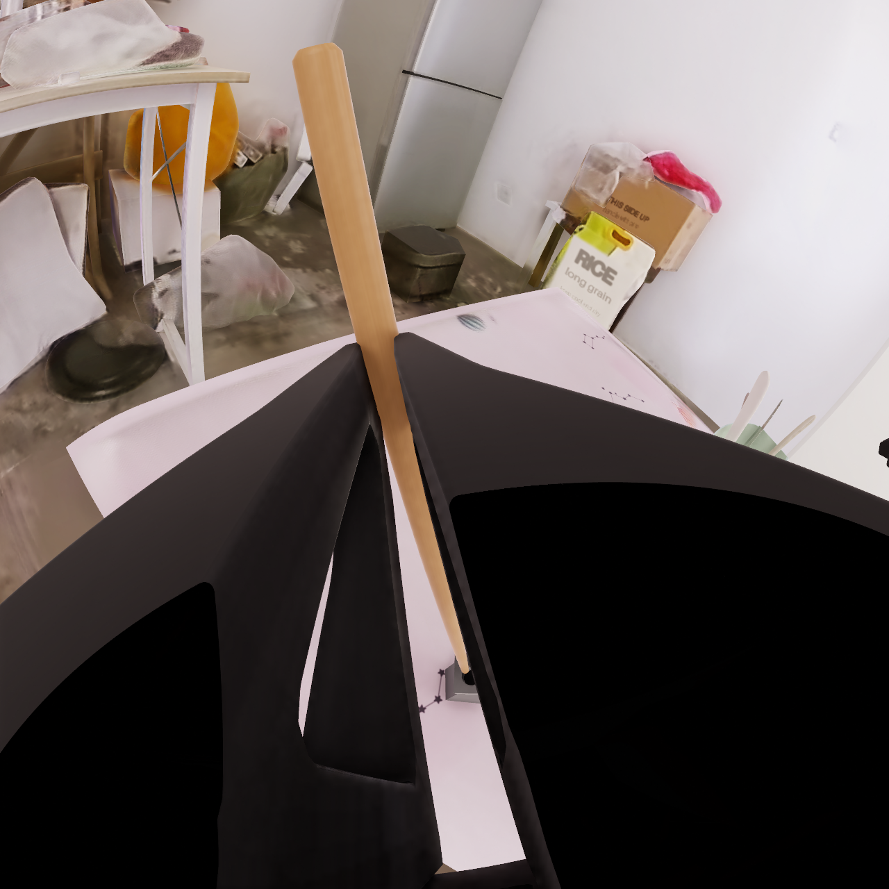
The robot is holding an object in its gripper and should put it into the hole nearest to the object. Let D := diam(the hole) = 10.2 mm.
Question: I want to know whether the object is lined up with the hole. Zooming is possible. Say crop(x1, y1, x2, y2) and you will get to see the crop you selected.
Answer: crop(420, 630, 520, 730)
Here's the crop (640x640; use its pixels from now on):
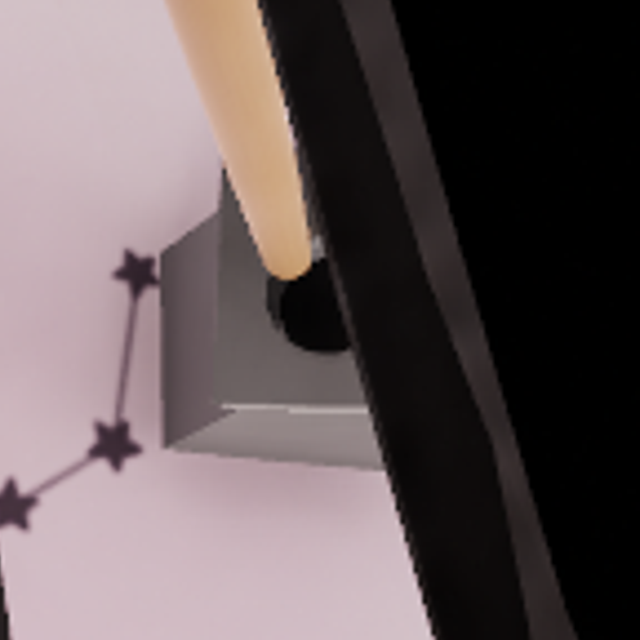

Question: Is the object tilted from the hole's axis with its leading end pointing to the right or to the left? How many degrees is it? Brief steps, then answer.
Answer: Leading end at (288,260)
50 mm back along its center line: (241,94)
If it were straight, that would be at (257,214)
The difference has a component of 16.3 px to the left
At about 14.86 px/mm, that's 16.3 / 14.86 = 1.1 mm
Its rear end leans asin(1.1 / 50) = 1° that way, so its leading end points to the right
So: Right, 1°

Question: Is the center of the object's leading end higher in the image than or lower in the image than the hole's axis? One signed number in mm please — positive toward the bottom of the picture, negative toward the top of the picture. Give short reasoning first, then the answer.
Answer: Leading end at (288,260), hole at (327,295)
Gap along the axis ≈ 1.8 mm
Pushed straight in, it lands at (289,261)
Its miss has a component of 34.5 px toward the top of the picture
Scale that way ≈ 11.38 px/mm
Offset = 34.5 / 11.38 = 3.0 mm
So: -3.0

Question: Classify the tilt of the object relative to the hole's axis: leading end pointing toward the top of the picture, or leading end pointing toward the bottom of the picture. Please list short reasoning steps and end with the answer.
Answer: Leading end at (288,260)
50 mm back along its center line: (241,94)
If it were straight, that would be at (257,214)
The difference has a component of 120.8 px toward the top of the picture
At about 14.25 px/mm, that's 120.8 / 14.25 = 8.5 mm
Its rear end leans asin(8.5 / 50) = 10° that way, so its leading end points toward the bottom of the picture
So: Down
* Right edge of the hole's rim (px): (389,293)
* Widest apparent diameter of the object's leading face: 48 px
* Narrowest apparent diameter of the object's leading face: 44 px
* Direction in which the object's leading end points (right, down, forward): [0.11, 0.68, 0.73]
